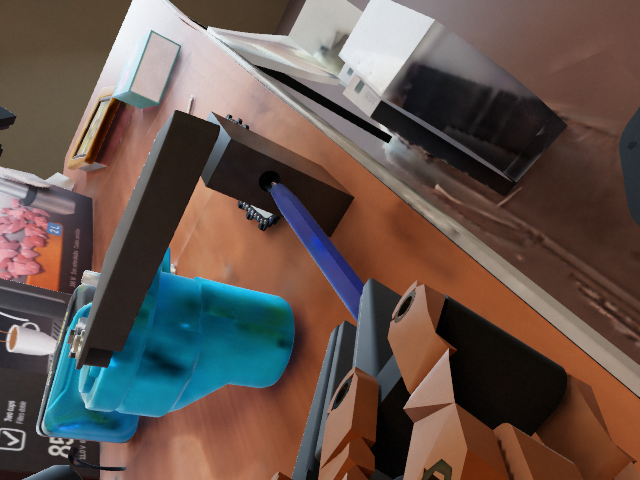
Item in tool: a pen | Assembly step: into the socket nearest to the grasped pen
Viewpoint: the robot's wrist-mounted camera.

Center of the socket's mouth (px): (269, 181)
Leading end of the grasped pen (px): (272, 183)
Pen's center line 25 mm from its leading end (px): (292, 207)
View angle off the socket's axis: 27°
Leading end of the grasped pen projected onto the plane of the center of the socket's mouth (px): (270, 180)
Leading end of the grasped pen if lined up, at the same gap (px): (271, 184)
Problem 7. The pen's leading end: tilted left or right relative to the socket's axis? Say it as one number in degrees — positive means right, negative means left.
-3
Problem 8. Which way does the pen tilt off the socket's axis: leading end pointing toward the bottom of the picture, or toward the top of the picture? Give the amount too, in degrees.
3° up
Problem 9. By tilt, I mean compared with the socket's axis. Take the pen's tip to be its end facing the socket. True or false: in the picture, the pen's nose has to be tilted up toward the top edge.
False
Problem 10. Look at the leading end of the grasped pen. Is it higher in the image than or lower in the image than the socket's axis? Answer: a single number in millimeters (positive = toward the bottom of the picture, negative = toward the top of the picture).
0
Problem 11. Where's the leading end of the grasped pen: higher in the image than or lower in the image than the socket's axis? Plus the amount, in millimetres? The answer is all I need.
0 mm
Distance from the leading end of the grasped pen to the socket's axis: 1 mm
